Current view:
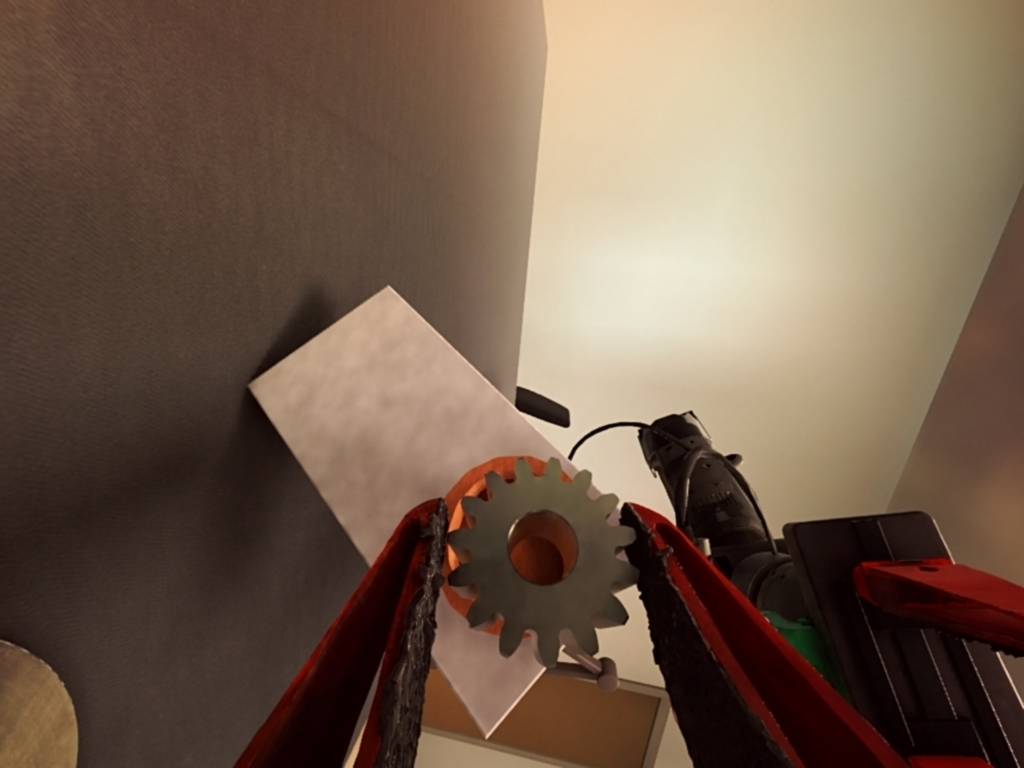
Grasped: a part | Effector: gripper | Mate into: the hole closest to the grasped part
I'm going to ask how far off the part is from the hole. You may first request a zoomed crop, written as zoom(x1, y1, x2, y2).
zoom(410, 410, 760, 760)
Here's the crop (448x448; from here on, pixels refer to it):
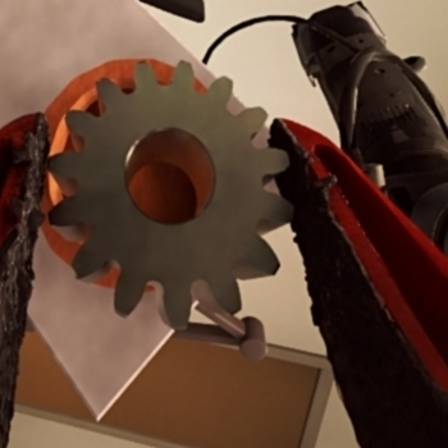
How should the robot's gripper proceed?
Swing the part's rear end 4 degrees to the left and 10 degrees toward the bottom of the picture, pivoting on its leading end. Move the part 6.6 mm to the left and 7.7 mm toward the top of the picture. Then slide it straight in.
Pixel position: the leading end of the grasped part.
(161, 199)
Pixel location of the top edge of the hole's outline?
(134, 76)
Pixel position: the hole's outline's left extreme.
(47, 164)
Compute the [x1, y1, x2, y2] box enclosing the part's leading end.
[63, 103, 261, 323]
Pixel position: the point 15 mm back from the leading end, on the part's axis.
(166, 185)
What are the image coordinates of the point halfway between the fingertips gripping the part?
(160, 145)
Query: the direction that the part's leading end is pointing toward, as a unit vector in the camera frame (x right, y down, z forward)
[0.00, 0.57, 0.82]
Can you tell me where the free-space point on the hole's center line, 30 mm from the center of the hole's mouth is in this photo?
(126, 156)
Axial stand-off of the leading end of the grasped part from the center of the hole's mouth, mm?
Can't tell exactly when looking along the axis: probably 8 to 21 mm. A look from the side would help.
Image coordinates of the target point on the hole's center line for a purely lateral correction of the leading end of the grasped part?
(130, 160)
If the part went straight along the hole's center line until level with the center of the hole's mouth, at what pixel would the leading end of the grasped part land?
(161, 198)
